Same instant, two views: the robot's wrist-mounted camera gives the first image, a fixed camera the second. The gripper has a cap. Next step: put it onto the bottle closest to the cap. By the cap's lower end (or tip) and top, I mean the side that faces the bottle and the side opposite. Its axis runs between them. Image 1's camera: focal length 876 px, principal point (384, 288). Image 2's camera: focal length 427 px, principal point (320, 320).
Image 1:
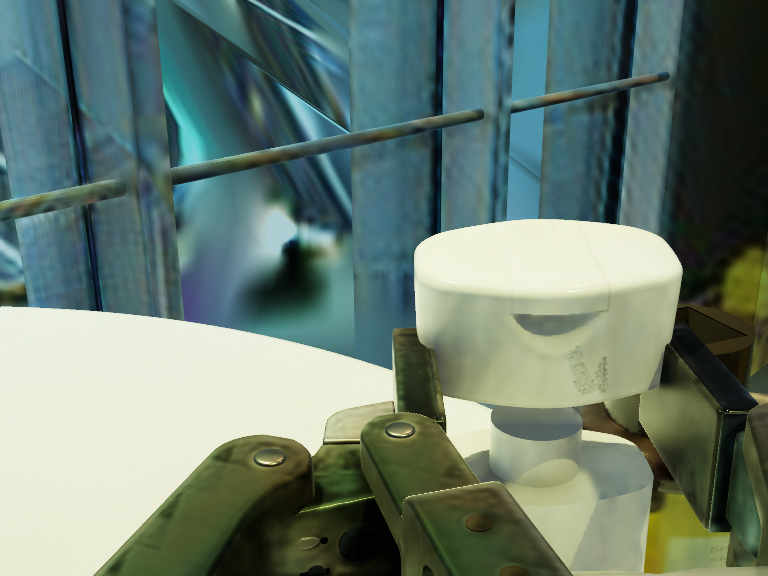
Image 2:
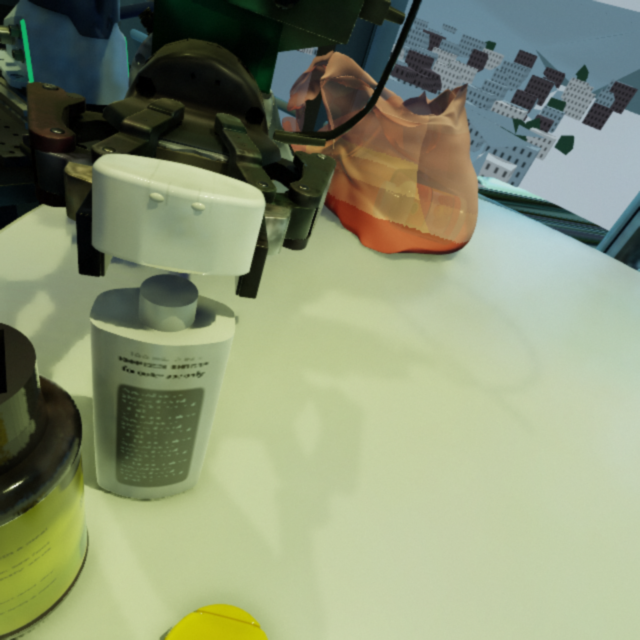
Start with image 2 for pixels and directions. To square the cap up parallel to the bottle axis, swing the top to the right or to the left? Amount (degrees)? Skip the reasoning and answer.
0.9° left
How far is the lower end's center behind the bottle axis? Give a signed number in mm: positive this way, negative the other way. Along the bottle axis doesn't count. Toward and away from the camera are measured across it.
+2.6
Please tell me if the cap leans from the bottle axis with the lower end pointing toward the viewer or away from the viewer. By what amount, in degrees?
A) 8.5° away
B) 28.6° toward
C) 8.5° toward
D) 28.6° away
C
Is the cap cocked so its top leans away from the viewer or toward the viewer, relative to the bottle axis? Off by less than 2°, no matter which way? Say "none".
away
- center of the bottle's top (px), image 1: (536, 417)
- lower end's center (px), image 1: (538, 361)
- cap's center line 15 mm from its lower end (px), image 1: (543, 292)
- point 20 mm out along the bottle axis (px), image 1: (540, 323)
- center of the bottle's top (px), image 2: (169, 290)
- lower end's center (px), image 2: (176, 251)
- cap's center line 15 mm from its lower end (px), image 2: (182, 204)
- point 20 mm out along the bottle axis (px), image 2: (175, 236)
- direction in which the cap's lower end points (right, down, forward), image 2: [-0.27, 0.84, 0.47]
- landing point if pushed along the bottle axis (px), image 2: (172, 285)
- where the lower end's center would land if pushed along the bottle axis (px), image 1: (535, 423)
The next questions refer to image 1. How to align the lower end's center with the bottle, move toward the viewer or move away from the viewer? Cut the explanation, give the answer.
away
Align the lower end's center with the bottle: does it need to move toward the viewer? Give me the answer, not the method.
no
